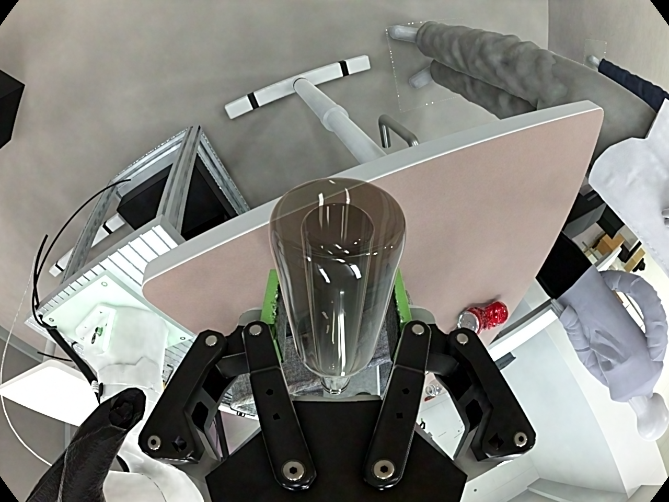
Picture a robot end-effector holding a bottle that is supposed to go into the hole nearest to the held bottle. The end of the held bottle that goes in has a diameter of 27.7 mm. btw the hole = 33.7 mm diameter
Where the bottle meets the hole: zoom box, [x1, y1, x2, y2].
[250, 280, 410, 440]
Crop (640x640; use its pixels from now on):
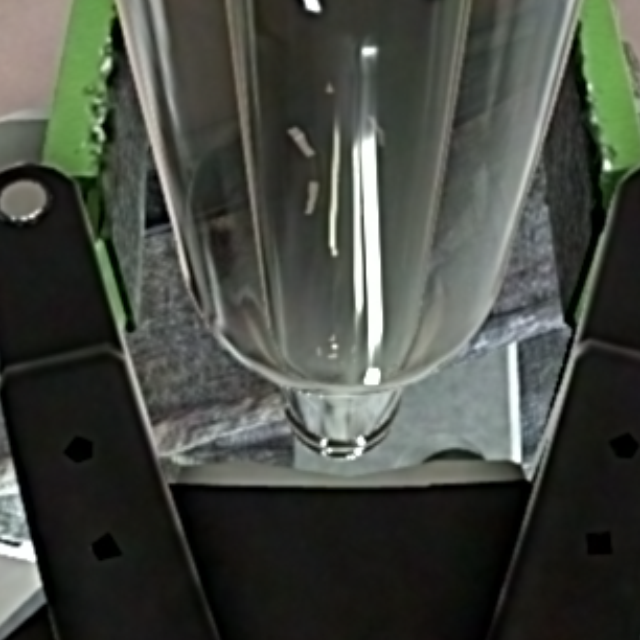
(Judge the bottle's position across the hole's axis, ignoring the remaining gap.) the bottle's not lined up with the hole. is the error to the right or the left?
to the left
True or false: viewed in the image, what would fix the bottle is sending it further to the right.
True
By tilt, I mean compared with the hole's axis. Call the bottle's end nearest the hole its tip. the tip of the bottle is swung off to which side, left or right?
left
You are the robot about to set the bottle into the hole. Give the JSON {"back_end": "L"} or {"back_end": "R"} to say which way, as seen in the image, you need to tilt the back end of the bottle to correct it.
{"back_end": "L"}
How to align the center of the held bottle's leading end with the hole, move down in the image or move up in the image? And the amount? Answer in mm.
0.0 mm
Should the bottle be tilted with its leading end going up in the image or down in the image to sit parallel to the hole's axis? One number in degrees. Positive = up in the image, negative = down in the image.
+5.6
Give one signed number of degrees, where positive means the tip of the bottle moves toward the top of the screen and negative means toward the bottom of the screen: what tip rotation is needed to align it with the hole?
5.6
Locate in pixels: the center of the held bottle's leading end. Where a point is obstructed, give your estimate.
(341,410)
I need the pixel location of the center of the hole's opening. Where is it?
(440,480)
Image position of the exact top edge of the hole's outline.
(439,433)
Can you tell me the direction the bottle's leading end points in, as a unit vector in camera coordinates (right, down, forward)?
[0.00, 0.70, 0.72]
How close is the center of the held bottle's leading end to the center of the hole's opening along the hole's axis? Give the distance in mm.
Can't tell exactly when looking along the axis: roughly 99 to 140 mm. A side view would help.
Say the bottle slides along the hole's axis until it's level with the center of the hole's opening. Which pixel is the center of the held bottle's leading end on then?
(428,481)
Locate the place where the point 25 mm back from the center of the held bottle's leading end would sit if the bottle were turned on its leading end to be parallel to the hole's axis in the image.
(314,387)
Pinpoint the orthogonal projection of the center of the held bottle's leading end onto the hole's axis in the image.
(359,409)
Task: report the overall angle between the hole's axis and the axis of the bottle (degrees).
14.5 degrees
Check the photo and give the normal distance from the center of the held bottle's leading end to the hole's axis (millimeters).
4.3 mm
